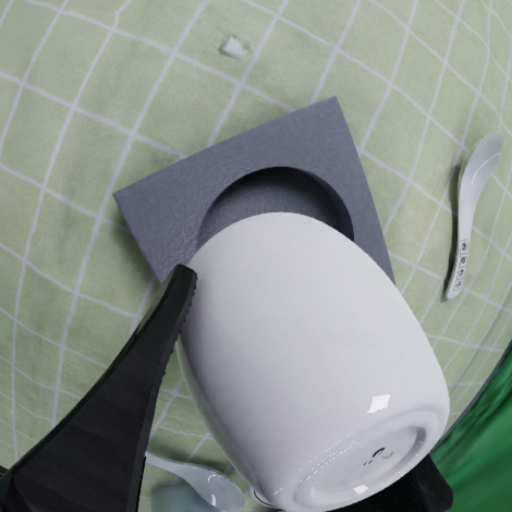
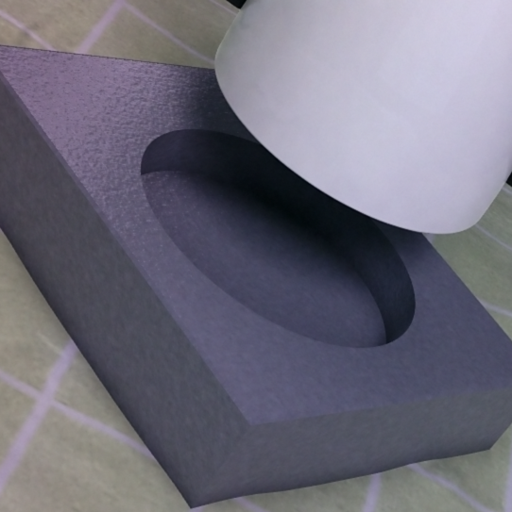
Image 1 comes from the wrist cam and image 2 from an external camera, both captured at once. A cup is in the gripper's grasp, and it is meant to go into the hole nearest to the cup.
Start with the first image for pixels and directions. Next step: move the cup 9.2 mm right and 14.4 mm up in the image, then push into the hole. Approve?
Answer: Yes. It's already straight, so go ahead.
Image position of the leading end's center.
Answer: (274, 307)
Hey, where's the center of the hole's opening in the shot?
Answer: (281, 252)
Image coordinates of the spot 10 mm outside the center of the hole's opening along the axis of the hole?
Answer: (287, 259)
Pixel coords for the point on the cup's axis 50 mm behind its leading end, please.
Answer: (326, 394)
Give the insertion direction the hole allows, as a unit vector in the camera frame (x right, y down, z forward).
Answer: [-0.18, -0.15, 0.97]
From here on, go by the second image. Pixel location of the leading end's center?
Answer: (351, 132)
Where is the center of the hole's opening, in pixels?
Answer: (282, 234)
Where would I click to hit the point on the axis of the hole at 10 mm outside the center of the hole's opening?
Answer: (302, 204)
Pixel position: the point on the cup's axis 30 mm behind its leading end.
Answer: (412, 36)
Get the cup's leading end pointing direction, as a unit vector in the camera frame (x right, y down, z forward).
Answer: [-0.52, 0.69, 0.50]
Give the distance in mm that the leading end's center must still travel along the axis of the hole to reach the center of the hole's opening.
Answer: 25.5 mm
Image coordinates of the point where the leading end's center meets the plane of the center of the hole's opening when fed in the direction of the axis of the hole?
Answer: (300, 208)
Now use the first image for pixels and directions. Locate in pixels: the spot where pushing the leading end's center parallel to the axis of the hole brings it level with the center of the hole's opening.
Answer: (261, 282)
